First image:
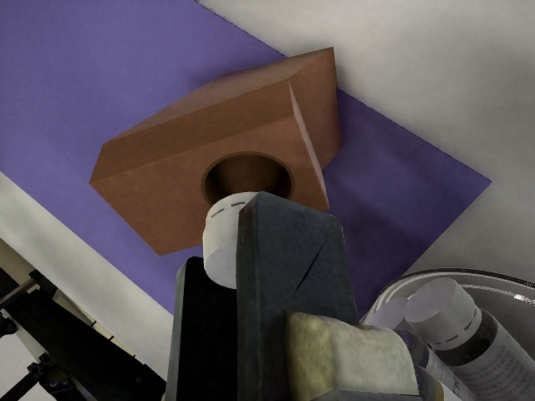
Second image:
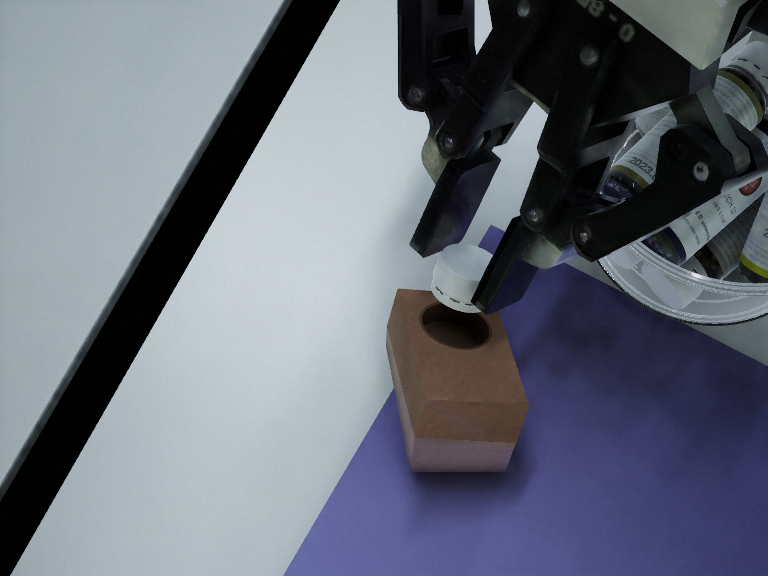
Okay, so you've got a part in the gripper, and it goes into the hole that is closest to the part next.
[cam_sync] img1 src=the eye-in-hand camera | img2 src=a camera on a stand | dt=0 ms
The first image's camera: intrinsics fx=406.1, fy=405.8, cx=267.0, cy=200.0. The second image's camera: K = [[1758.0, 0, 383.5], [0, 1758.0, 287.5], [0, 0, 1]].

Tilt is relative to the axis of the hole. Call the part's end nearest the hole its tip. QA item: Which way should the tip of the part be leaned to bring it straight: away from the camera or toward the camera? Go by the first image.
The tip should be leaned 2° away from the camera.

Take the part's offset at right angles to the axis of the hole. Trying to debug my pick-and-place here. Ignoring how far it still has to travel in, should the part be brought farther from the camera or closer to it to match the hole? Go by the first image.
Farther

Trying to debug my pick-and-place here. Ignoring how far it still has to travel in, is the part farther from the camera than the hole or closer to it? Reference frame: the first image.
Closer

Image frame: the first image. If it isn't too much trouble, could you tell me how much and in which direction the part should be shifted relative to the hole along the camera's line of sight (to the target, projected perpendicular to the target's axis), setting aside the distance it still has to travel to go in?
2 mm away from the camera

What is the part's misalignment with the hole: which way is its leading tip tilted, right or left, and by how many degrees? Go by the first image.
Left, 2 degrees
